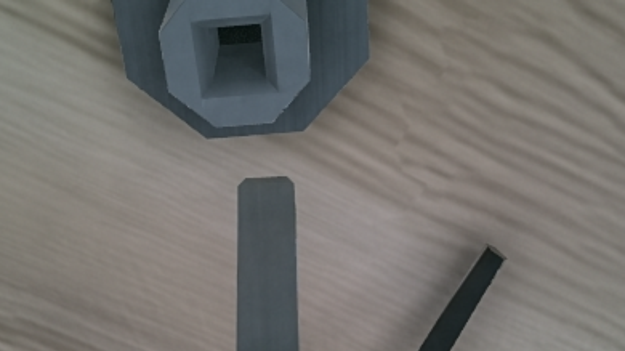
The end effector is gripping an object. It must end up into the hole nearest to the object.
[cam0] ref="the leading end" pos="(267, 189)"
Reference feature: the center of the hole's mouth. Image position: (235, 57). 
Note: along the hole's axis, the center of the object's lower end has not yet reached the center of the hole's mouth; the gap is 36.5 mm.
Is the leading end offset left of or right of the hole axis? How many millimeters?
6.8 mm right

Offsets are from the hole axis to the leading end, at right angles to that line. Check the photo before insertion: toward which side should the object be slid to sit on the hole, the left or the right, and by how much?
The left, 6.8 mm

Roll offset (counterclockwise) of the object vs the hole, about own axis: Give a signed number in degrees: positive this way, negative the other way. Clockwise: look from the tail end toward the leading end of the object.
-2

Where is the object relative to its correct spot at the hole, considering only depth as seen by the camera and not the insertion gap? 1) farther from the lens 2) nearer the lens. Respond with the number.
1

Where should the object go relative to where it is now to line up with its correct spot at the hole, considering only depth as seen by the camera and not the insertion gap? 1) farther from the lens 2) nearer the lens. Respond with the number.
2

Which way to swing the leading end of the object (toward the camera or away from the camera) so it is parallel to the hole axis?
Away

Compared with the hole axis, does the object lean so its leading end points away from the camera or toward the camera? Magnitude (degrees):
23 deg toward

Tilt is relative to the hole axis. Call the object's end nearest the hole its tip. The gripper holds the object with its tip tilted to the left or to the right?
The tip is tilted to the left.

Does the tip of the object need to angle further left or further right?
Further right

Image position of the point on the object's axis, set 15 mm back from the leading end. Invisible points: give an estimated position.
(268, 280)

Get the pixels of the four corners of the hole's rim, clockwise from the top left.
(193, 24), (267, 18), (275, 89), (204, 95)

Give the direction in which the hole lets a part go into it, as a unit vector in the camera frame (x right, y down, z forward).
[0.01, -0.60, 0.80]

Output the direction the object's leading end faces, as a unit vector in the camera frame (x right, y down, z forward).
[-0.02, -0.87, 0.50]

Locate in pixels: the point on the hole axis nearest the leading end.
(220, 154)

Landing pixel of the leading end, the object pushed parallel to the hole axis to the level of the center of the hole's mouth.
(273, 88)

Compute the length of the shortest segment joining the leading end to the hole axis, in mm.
8.1
